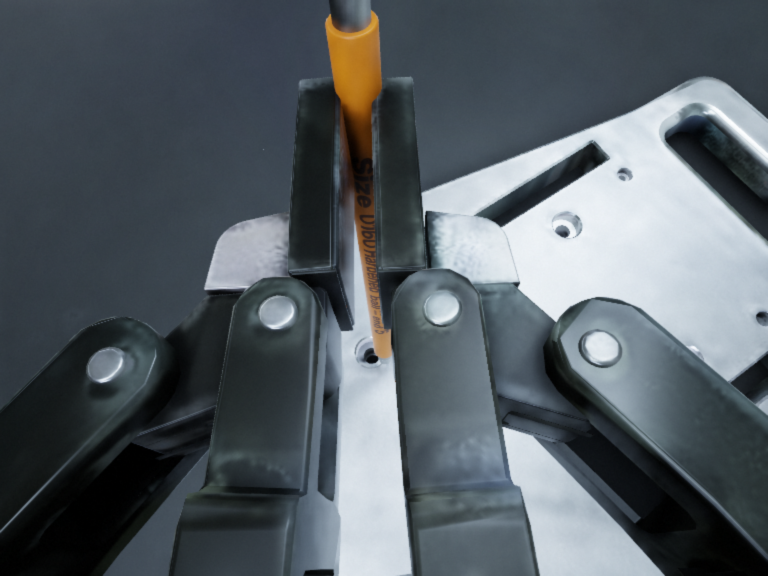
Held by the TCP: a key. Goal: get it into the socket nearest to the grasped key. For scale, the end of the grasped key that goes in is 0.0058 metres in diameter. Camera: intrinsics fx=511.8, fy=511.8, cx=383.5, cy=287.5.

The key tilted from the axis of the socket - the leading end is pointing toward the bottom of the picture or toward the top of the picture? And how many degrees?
Down, 8.0 deg
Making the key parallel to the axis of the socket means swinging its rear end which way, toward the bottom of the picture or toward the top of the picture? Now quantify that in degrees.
Down, 8.0 deg
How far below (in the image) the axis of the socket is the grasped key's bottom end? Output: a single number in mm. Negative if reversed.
3.6
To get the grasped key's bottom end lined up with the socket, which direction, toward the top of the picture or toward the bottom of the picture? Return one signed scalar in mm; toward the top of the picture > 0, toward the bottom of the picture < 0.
3.6
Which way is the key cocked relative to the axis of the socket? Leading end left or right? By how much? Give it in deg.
Right, 0.6 deg
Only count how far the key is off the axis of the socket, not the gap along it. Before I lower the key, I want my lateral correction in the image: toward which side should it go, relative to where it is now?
The left.
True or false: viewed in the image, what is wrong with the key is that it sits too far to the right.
True
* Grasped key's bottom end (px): (385, 359)
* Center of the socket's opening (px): (370, 352)
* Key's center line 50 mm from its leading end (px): (379, 301)
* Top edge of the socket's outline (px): (371, 337)
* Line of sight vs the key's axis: 20.1 deg
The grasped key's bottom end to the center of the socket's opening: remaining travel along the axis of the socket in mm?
Unclear when looking along the axis: probably 0 to 16 mm. A look from the side would help.
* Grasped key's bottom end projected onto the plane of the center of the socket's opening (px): (385, 361)
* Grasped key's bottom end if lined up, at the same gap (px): (370, 350)
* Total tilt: 8.0 deg
